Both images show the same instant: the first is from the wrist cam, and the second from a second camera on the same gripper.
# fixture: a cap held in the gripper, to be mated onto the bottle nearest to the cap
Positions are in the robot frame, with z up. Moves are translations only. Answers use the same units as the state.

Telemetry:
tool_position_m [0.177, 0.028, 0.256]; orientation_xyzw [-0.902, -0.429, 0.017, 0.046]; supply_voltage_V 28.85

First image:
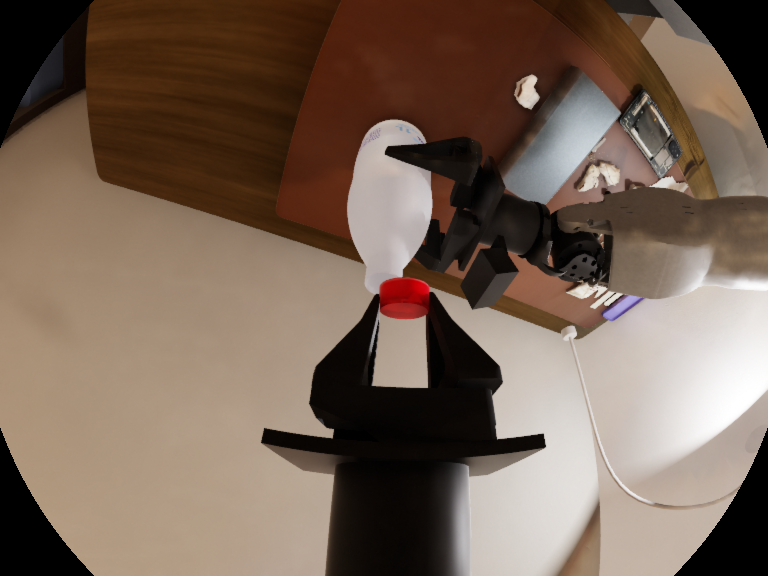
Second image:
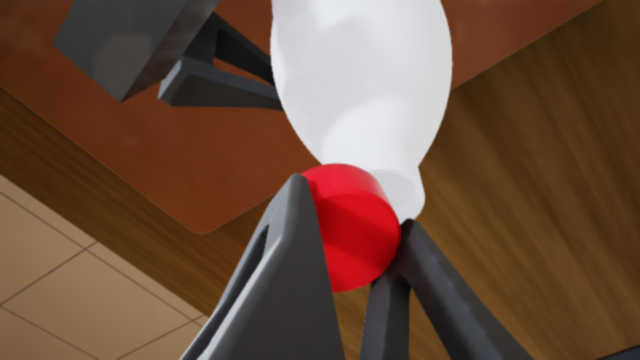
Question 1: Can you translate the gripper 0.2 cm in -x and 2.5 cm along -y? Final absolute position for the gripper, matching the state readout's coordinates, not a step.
[0.175, 0.003, 0.256]
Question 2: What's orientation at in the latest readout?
[-0.902, -0.429, 0.017, 0.046]
